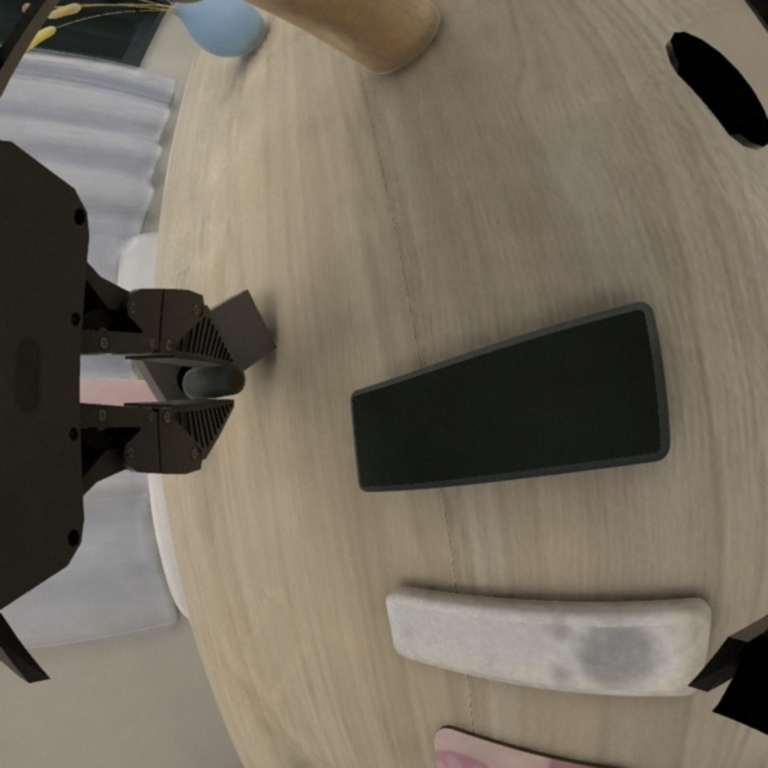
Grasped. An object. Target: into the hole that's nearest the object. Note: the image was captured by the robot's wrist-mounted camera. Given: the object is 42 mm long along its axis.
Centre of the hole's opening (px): (191, 379)
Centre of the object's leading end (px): (194, 383)
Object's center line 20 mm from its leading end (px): (213, 383)
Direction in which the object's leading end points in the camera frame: [-0.86, 0.00, 0.51]
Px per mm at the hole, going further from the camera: 1.5
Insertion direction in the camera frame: [-0.73, -0.01, 0.69]
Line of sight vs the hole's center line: 18.4 degrees
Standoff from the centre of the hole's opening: 7 mm
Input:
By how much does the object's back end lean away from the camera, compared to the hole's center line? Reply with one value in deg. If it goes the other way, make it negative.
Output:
13.0
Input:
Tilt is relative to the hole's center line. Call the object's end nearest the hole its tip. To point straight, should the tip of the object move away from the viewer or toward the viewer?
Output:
away
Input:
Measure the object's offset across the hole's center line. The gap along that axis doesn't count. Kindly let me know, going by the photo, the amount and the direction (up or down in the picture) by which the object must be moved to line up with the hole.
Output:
Up, 3 mm
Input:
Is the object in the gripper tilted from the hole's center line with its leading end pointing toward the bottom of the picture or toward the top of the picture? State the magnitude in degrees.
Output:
0.9 degrees down
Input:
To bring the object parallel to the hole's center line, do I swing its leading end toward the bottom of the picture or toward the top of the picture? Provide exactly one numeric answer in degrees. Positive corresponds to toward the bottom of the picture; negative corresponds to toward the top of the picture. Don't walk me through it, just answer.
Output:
-0.9
